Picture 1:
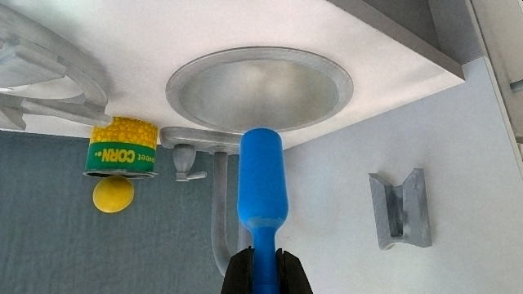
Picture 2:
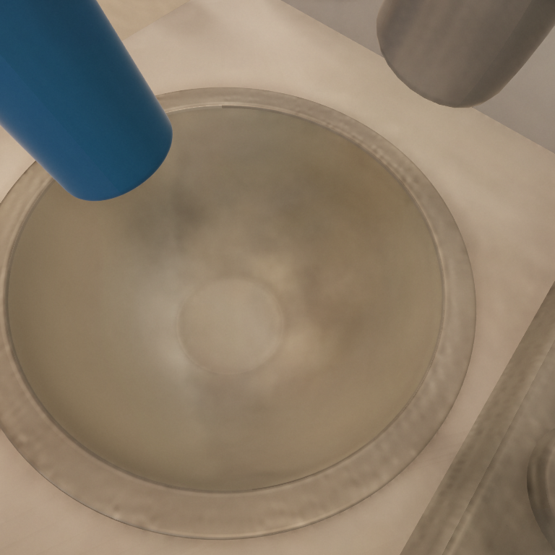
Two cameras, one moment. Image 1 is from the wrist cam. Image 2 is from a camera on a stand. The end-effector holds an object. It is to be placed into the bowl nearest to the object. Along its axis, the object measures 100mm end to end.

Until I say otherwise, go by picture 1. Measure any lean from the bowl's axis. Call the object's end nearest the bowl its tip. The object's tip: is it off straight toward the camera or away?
Away, by 22°.
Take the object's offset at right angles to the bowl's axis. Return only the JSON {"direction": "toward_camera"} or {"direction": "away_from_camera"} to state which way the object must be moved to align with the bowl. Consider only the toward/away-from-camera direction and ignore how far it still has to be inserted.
{"direction": "away_from_camera"}
